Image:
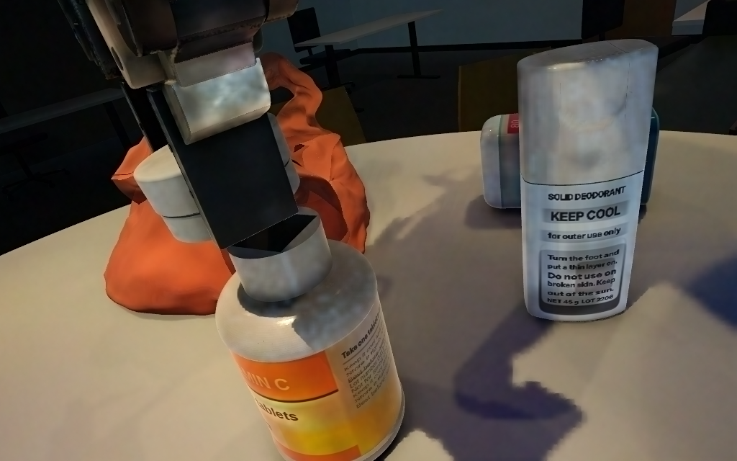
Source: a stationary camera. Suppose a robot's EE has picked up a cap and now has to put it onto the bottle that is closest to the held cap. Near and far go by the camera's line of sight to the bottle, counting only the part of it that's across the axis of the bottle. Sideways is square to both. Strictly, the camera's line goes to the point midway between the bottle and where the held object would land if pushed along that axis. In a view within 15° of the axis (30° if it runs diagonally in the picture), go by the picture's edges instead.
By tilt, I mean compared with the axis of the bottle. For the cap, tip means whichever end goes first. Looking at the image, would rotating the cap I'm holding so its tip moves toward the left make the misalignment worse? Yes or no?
No

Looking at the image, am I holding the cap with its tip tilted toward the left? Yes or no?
No

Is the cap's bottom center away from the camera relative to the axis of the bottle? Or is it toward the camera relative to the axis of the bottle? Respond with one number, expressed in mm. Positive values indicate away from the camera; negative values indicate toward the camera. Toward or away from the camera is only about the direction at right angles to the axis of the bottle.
-7.3

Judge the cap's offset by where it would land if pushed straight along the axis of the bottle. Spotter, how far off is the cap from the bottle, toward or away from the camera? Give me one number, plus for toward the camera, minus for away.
+7.3 mm

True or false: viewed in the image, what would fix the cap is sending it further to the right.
True

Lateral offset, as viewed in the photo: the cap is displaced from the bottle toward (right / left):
Left
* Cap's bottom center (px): [236, 202]
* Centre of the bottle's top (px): [273, 230]
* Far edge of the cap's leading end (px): [231, 182]
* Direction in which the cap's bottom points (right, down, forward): [0.29, 0.82, 0.50]
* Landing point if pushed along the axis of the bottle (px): [255, 248]
